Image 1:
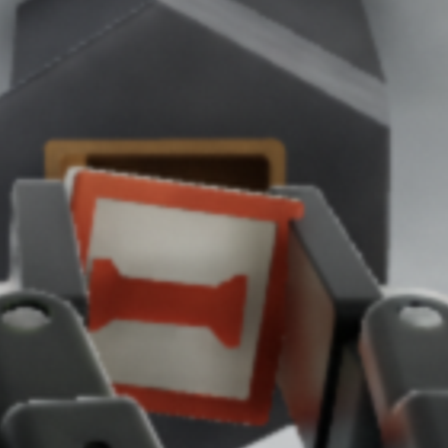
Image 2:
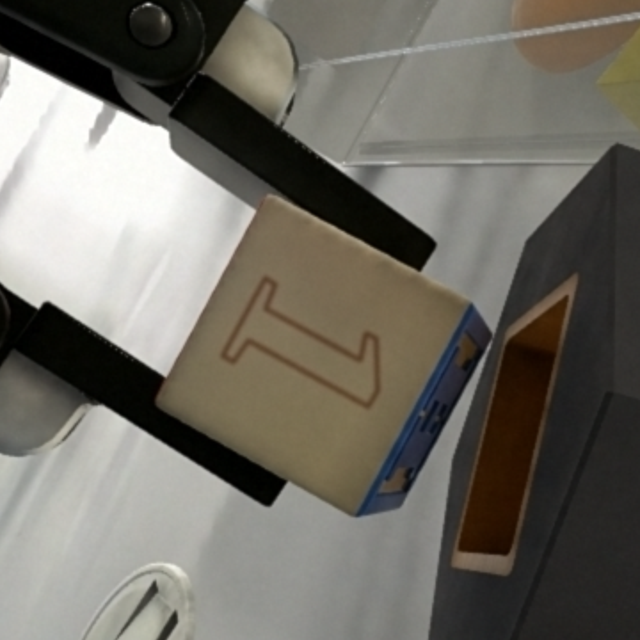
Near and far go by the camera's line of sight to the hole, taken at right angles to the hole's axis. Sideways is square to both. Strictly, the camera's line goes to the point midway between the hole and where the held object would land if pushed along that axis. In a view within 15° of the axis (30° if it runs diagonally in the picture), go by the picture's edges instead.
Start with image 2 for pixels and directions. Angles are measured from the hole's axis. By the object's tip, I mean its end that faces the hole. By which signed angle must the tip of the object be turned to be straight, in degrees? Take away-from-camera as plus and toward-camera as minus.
+17°
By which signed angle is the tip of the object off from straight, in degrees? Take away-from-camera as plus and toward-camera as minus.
-17°
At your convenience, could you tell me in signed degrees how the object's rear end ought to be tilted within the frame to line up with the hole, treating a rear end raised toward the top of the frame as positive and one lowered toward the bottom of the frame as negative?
-13°
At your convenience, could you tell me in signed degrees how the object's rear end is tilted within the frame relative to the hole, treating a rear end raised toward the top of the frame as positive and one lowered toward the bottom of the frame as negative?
+13°
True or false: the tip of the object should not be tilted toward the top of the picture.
False
